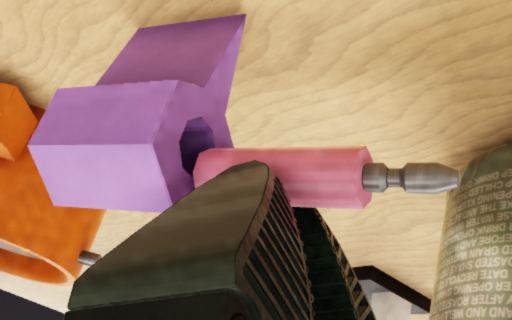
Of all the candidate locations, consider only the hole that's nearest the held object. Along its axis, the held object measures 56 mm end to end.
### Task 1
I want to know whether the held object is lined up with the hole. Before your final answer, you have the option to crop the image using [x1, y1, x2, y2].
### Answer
[160, 30, 450, 320]
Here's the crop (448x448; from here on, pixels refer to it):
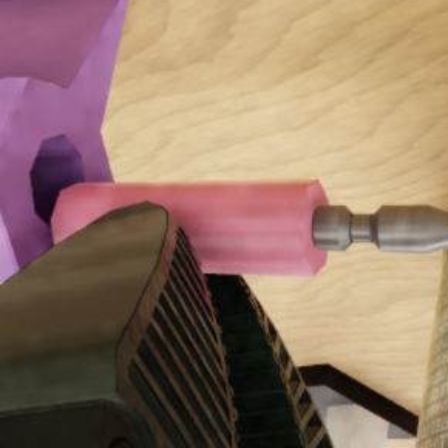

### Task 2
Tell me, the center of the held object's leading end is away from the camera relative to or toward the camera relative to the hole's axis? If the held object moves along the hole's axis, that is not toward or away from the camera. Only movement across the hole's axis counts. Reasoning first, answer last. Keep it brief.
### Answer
Leading end at (73, 225), hole at (59, 182)
Gap along the axis ≈ 1.7 mm
Pushed straight in, it lands at (64, 224)
Its miss has a component of 5.4 px away from the camera
Scale that way ≈ 3.72 px/mm
Offset = 5.4 / 3.72 = 1.5 mm
Answer: Away
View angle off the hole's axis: 56°
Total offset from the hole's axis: 6.6 mm
